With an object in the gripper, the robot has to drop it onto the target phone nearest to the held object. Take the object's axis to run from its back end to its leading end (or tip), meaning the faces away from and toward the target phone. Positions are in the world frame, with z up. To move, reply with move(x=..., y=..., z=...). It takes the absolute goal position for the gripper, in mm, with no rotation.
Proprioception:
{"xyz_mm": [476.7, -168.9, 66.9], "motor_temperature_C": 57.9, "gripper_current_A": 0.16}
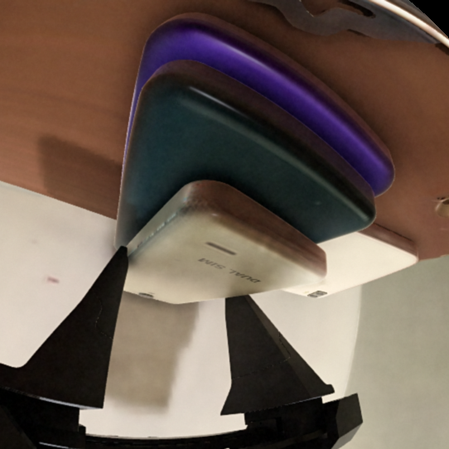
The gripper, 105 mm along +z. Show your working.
Now at [476.7, -168.9, 66.9]
Move by [0.0, 0.0, 105.0]
x: 476.7 + 0.0 = 476.7
y: -168.9 + 0.0 = -168.9
z: 66.9 + 105.0 = 171.9
So: move(x=476.7, y=-168.9, z=171.9)
